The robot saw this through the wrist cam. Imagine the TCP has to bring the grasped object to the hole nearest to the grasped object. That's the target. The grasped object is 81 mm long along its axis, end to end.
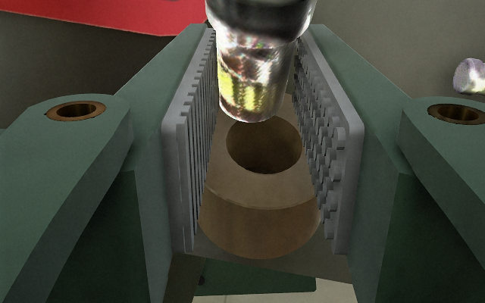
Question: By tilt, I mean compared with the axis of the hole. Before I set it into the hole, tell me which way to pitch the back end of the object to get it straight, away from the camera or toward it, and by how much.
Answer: Away from the camera by 7°
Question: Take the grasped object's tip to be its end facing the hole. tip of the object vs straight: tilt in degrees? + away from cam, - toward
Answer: +7°
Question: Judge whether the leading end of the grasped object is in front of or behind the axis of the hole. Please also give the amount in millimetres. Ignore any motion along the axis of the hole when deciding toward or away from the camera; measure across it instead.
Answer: In front, 0.6 mm
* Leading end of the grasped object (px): [250, 94]
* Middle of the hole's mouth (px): [264, 142]
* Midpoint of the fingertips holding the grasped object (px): [256, 69]
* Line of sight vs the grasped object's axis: 39 degrees
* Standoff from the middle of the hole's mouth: 22.4 mm
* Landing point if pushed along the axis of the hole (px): [247, 142]
